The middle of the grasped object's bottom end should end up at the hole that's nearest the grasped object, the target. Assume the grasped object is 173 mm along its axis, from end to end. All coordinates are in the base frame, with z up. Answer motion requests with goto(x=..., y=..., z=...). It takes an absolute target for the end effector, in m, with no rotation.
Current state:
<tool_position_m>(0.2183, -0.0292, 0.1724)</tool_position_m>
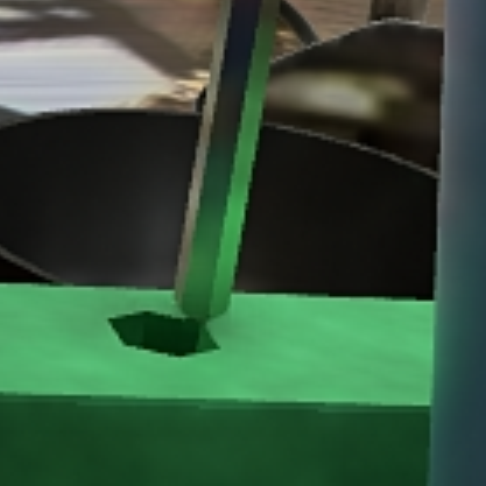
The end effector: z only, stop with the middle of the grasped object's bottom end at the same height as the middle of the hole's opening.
goto(x=0.2183, y=-0.0292, z=0.1721)
